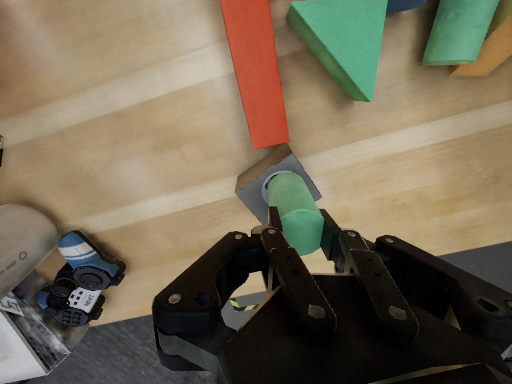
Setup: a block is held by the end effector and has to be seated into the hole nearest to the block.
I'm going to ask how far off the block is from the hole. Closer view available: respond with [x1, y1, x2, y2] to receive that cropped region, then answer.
[200, 150, 330, 280]
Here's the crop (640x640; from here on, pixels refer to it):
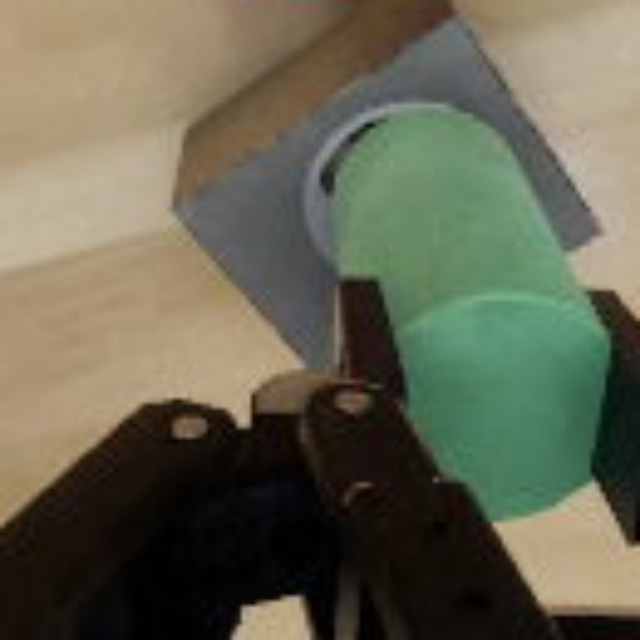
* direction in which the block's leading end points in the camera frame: [0.00, -0.43, 0.90]

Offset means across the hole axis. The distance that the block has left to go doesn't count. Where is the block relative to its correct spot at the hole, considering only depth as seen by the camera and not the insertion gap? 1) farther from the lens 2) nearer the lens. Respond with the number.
2

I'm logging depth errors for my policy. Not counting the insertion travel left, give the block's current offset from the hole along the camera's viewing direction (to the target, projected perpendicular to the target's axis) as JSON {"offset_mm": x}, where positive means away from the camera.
{"offset_mm": -1.9}
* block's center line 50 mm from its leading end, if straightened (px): (467, 325)

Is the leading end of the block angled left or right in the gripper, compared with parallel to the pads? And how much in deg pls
0°
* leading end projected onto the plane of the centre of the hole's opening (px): (423, 188)
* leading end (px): (426, 195)

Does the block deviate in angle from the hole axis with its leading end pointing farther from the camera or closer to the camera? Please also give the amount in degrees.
0°
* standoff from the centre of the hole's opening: 3.5 mm
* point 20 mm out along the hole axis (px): (421, 245)
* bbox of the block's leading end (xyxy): [332, 107, 520, 276]
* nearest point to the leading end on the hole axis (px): (411, 208)
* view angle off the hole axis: 26°
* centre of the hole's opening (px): (409, 200)
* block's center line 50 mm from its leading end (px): (464, 325)

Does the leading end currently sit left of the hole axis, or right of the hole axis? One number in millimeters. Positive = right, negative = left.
3.6
